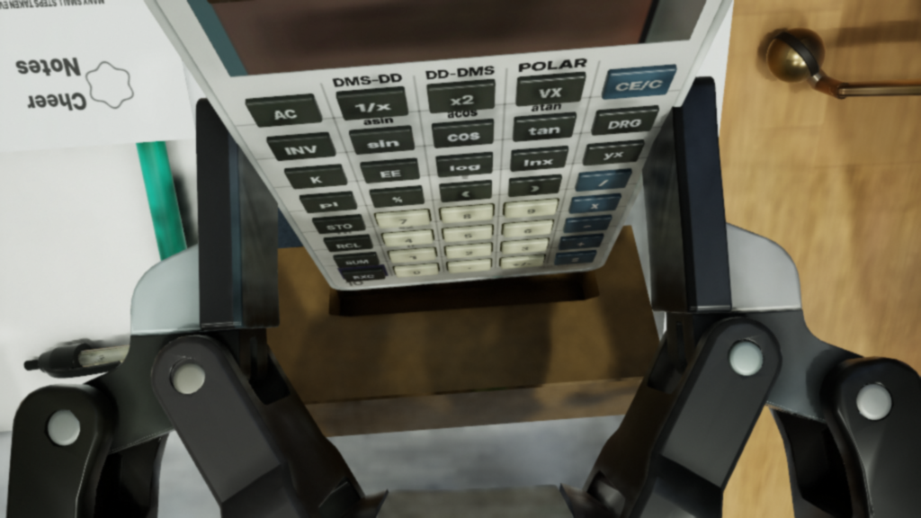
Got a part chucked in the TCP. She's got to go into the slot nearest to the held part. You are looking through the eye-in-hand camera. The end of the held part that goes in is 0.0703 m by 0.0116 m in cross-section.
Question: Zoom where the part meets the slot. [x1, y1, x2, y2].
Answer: [250, 0, 750, 500]
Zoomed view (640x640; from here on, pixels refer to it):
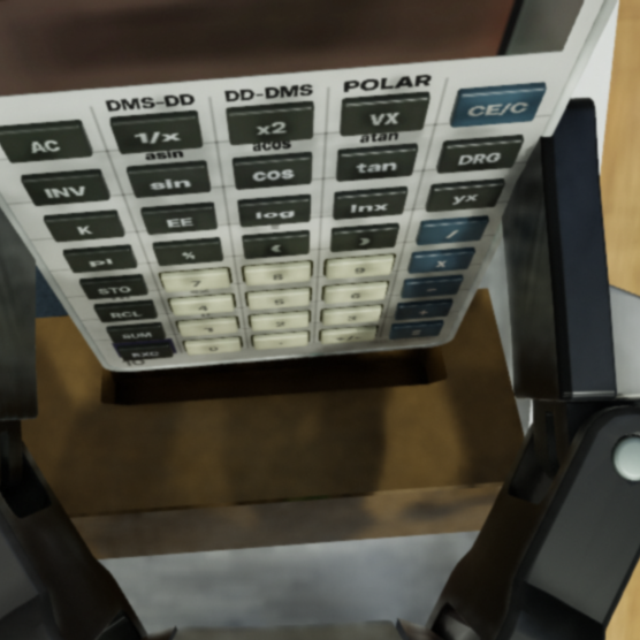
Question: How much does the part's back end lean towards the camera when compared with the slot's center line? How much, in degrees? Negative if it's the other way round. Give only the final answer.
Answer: 11
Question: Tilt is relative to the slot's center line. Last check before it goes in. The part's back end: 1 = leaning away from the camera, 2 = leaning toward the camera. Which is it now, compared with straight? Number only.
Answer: 2
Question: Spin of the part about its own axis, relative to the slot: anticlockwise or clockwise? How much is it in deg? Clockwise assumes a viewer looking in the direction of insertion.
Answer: 0°
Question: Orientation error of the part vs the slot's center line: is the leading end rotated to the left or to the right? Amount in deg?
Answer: right, 1°
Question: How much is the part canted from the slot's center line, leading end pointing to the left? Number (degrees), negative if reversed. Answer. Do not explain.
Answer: -1
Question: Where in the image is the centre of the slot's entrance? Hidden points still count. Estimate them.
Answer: [272, 363]
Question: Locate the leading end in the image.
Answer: [276, 335]
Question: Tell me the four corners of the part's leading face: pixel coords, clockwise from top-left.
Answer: [112, 324], [437, 298], [444, 347], [112, 373]
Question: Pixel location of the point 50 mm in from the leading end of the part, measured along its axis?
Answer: [269, 223]
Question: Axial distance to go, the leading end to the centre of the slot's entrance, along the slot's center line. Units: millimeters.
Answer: 12.1 mm
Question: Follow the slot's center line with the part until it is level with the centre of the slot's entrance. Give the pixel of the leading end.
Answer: [276, 364]
